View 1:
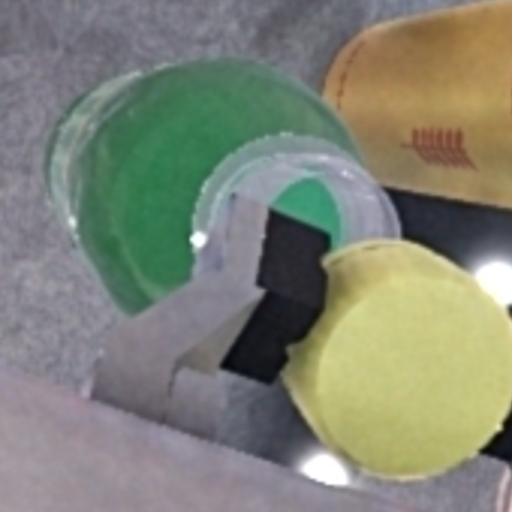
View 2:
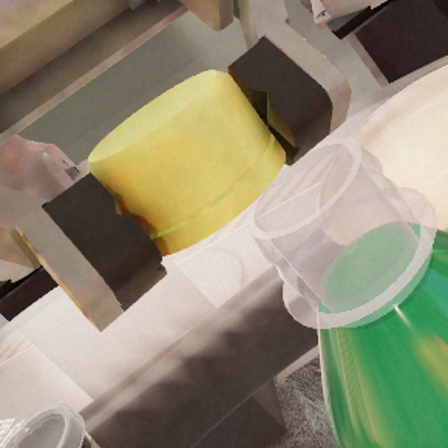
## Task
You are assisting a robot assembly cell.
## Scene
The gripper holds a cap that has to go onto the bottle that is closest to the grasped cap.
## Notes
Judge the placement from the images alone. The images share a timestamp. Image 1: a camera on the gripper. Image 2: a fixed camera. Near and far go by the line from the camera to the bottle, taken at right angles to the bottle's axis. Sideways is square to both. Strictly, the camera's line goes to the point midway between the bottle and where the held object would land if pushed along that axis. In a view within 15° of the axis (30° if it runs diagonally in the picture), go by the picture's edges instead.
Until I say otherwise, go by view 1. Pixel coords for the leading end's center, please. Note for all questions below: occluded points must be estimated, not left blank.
(381,342)
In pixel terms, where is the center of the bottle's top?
(324,246)
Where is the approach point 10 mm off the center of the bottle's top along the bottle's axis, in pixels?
(348,255)
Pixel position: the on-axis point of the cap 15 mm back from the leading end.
(410,370)
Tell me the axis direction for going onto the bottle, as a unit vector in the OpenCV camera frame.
[-0.43, 0.03, 0.90]
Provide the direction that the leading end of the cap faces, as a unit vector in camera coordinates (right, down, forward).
[-0.31, 0.00, 0.95]
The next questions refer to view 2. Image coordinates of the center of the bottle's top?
(302,186)
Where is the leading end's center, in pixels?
(214,199)
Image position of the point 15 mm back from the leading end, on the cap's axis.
(166,133)
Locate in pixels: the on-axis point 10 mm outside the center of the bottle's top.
(269,145)
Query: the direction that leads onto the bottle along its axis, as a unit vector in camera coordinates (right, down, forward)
[0.58, 0.74, 0.34]
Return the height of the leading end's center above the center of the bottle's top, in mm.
6.2 mm
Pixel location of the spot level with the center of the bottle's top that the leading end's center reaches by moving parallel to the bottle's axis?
(234,222)
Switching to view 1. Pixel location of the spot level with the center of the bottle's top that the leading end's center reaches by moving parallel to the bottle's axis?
(365,333)
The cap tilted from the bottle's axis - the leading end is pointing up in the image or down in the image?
Up
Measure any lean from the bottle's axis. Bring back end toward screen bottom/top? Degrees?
Toward screen top, 5°
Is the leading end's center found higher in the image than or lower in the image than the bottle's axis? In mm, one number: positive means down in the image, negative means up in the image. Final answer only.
+9.2
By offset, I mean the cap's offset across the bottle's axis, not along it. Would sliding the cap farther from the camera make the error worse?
Yes
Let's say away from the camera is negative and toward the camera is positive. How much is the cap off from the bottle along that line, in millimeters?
-12.3 mm
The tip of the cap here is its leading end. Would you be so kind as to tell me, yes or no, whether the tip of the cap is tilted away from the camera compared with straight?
Yes
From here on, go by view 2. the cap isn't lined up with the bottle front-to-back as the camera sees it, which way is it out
back, away from the camera
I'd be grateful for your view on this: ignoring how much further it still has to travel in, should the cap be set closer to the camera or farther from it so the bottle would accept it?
closer
